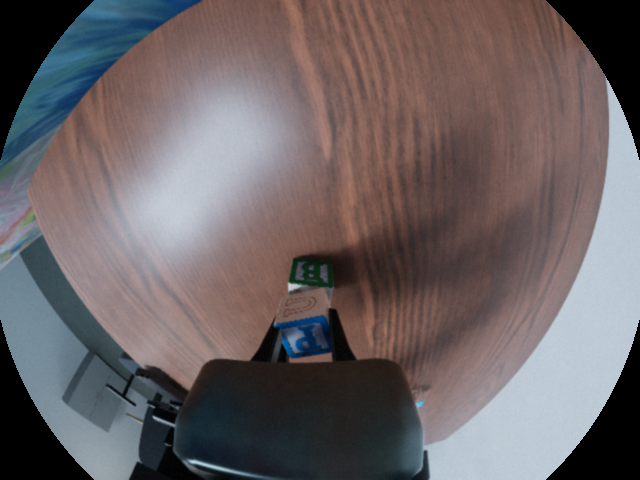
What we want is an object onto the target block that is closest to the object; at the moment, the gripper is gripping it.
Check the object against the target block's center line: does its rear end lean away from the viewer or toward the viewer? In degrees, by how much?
toward, 10°
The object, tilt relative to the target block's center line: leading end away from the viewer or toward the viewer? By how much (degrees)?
away, 10°
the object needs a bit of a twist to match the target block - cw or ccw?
cw
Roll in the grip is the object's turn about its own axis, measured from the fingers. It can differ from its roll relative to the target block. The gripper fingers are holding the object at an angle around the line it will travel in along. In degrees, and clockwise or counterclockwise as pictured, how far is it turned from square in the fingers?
11 degrees, counterclockwise
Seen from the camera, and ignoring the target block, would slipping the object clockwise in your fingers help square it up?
Yes
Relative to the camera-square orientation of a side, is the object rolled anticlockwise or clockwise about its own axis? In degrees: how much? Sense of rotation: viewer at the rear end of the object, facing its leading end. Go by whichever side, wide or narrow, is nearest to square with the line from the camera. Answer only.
anticlockwise, 21°
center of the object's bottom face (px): [308, 309]
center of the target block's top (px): [309, 301]
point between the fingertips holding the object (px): [307, 314]
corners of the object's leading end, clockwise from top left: [280, 296], [324, 286], [335, 321], [295, 329]
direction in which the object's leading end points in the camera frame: [0.01, -0.33, 0.94]
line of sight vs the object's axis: 37°
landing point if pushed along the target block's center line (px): [309, 304]
